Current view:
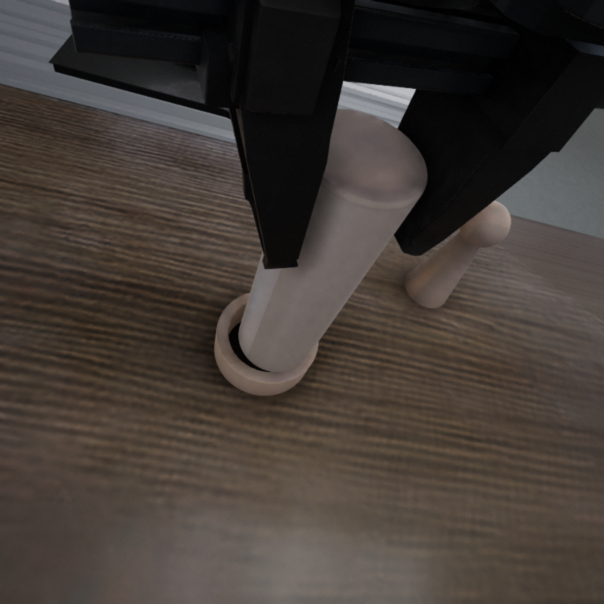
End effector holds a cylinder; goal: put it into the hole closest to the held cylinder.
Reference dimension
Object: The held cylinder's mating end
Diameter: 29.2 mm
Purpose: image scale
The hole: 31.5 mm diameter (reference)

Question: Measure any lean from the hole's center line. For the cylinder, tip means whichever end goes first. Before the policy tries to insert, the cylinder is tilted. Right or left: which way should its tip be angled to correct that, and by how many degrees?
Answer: Right, 2 degrees

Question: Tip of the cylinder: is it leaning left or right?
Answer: Left.

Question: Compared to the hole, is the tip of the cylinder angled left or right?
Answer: Left.

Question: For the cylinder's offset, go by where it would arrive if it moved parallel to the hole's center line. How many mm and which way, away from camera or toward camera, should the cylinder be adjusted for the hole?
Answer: 0.8 mm away from the camera.

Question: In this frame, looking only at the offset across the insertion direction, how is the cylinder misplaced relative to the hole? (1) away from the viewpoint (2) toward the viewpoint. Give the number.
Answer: 2

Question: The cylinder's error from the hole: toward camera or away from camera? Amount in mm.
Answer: Toward camera, 0.8 mm.

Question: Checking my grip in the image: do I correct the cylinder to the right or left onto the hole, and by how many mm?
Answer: Left, 2.9 mm

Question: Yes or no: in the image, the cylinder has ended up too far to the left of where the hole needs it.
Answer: No

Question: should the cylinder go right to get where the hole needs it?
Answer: no
